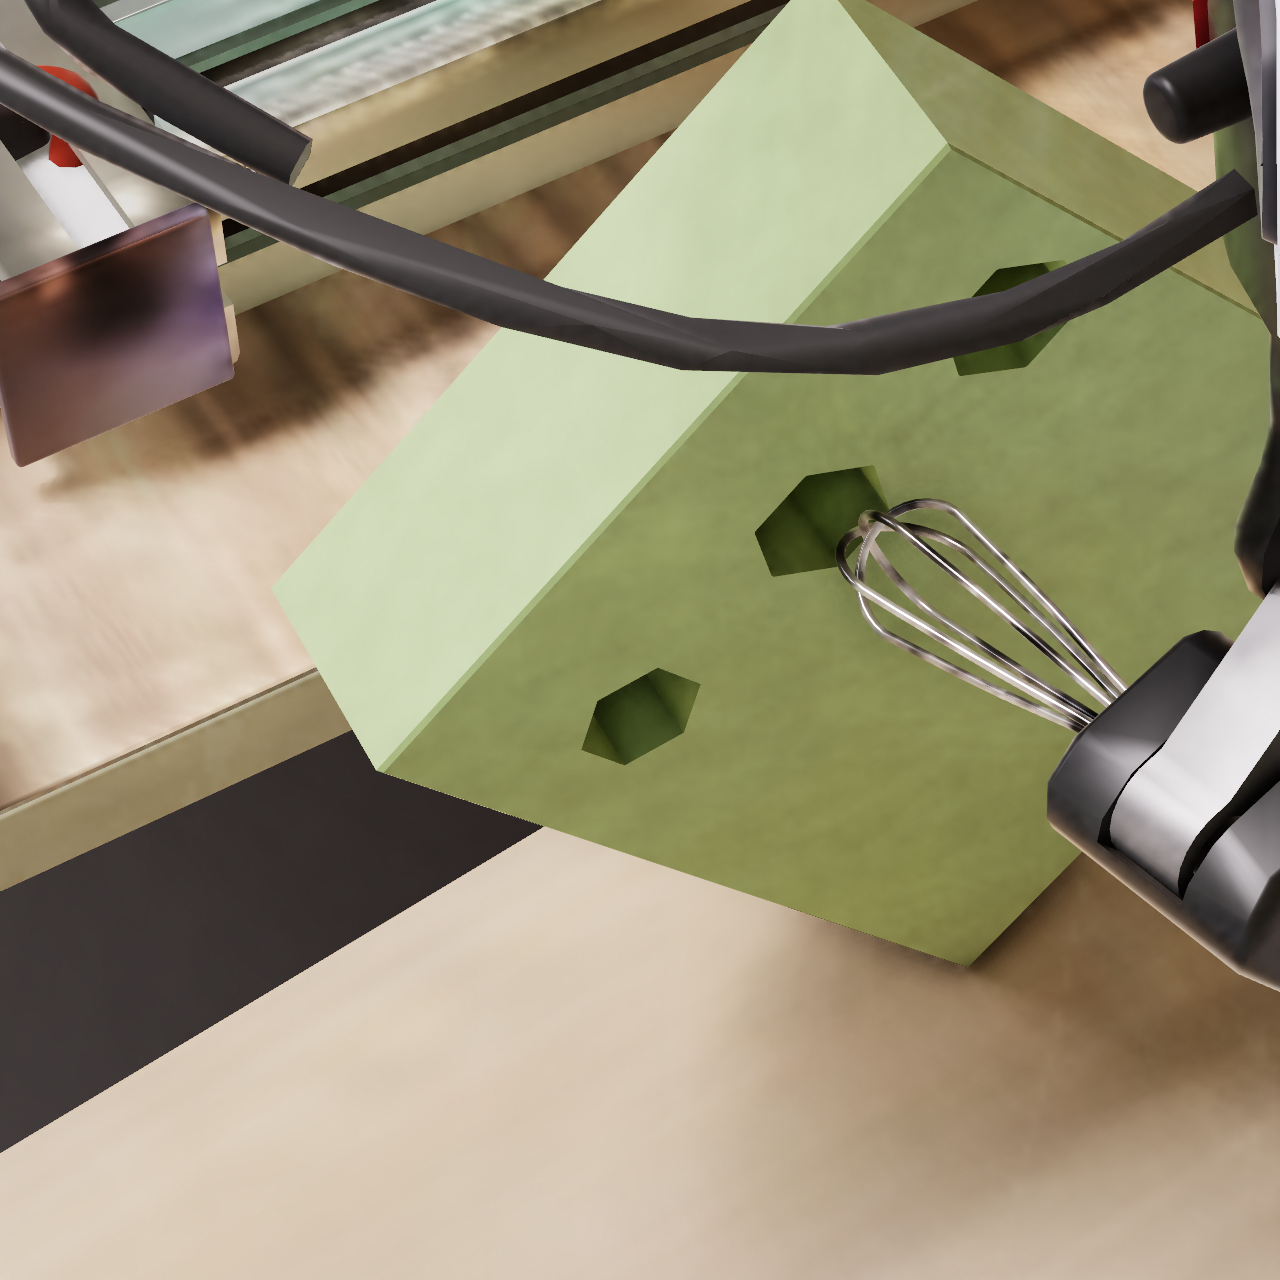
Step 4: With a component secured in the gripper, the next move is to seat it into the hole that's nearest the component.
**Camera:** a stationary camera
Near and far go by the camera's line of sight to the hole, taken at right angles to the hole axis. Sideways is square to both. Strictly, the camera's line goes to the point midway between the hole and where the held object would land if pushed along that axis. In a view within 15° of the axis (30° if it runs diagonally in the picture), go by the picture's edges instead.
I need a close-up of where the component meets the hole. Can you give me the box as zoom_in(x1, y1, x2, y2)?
zoom_in(490, 240, 1130, 880)
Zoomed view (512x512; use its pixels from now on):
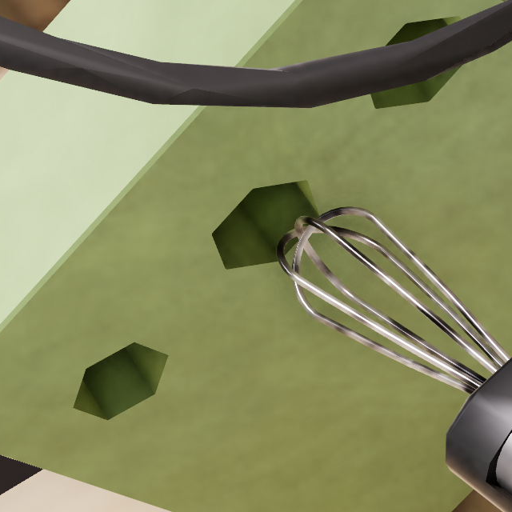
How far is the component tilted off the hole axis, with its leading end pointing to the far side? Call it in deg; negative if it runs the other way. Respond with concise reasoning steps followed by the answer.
If it were straight, the component would be seen about 54° from end-on
It's seen about 54° from end-on
Its tail end leans 54 - 54 = 0°
So: 0
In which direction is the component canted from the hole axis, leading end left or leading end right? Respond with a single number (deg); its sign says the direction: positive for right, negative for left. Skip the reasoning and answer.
-15
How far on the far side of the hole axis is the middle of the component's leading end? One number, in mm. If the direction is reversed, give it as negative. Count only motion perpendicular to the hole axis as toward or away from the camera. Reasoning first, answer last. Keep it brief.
Leading end at [294, 230], hole at [266, 225]
Gap along the axis ≈ 4.9 mm
Pushed straight in, it lands at [280, 209]
Its miss has a component of 5.3 px to the near side
Scale that way ≈ 3.82 px/mm
Offset = 5.3 / 3.82 = 1.4 mm
So: -1.4
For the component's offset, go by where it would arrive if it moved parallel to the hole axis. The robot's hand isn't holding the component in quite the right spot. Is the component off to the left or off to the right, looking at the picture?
It's off to the right.
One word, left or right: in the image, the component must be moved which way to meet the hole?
left
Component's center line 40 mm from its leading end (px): [469, 360]
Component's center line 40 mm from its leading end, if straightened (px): [418, 407]
